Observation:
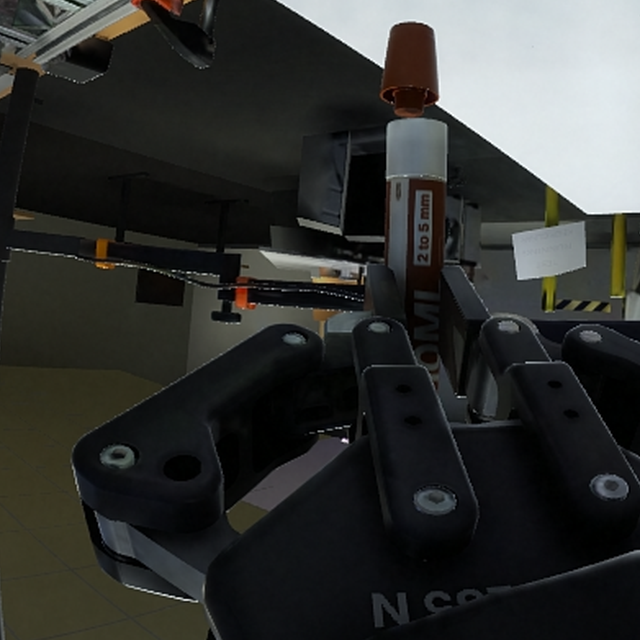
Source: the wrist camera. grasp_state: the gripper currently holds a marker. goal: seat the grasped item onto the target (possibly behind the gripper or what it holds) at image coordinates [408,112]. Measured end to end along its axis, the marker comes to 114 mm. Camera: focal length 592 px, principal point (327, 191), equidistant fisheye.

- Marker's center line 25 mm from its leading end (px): (415, 209)
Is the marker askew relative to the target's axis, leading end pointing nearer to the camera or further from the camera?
Nearer
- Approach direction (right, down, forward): [0.08, -0.98, 0.19]
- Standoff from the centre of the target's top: 5.9 mm
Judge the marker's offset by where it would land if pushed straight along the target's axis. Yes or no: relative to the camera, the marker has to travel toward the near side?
No
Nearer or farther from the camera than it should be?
nearer
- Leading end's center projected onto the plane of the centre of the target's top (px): (417, 106)
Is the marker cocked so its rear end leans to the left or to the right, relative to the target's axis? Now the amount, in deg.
1.9° right
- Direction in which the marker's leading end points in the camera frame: [0.04, -0.99, 0.13]
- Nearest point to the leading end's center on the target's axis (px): (408, 130)
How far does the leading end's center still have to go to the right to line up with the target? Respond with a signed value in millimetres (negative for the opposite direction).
-2.7
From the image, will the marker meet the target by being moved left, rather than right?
Yes
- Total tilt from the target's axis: 4.4°
